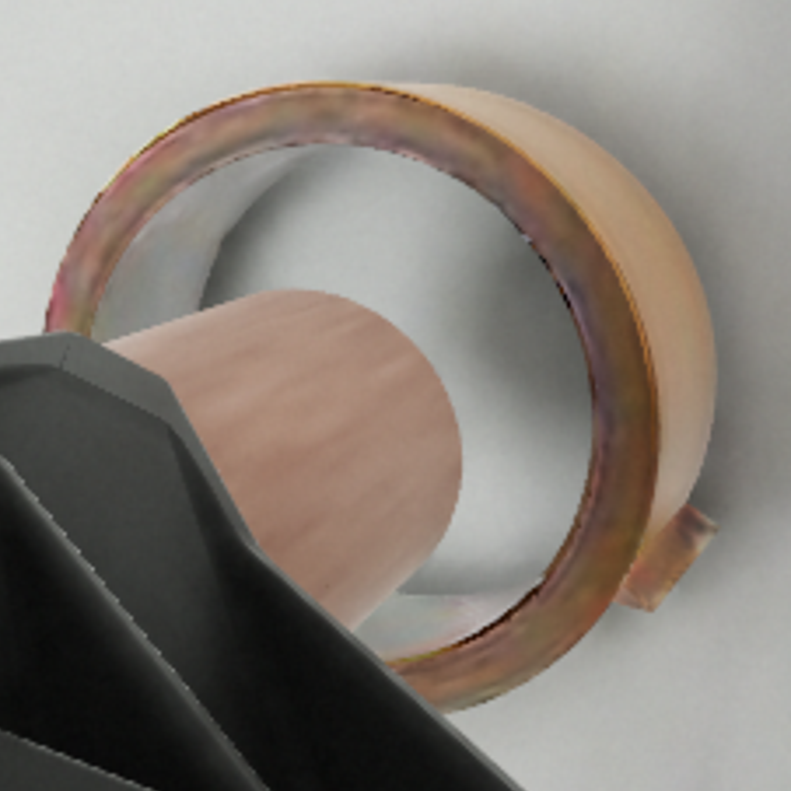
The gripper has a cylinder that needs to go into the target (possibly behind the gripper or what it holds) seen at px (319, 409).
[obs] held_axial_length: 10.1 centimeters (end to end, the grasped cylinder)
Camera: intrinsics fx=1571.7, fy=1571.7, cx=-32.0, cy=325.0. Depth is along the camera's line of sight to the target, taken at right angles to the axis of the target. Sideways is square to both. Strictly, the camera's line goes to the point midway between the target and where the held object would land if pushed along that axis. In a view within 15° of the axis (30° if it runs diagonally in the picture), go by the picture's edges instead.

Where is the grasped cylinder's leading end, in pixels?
[301, 447]
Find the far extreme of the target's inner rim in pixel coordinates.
[115, 510]
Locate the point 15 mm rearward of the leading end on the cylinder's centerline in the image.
[258, 472]
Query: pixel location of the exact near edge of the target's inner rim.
[565, 288]
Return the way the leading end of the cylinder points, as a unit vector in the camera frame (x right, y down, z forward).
[0.53, -0.14, 0.84]
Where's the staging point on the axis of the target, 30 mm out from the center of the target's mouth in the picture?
[237, 447]
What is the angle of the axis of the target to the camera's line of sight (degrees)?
23°
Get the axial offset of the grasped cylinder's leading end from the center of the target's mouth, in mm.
21.0 mm
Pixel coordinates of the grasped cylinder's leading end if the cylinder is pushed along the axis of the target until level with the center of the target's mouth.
[354, 420]
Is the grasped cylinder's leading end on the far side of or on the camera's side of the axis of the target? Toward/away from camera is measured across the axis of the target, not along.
Camera's side
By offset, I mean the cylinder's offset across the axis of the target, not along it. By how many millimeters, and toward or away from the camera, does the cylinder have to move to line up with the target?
4.0 mm away from the camera.
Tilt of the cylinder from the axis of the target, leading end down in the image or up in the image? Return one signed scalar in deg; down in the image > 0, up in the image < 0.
-1
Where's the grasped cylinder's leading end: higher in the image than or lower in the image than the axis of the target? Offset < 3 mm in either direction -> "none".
Lower
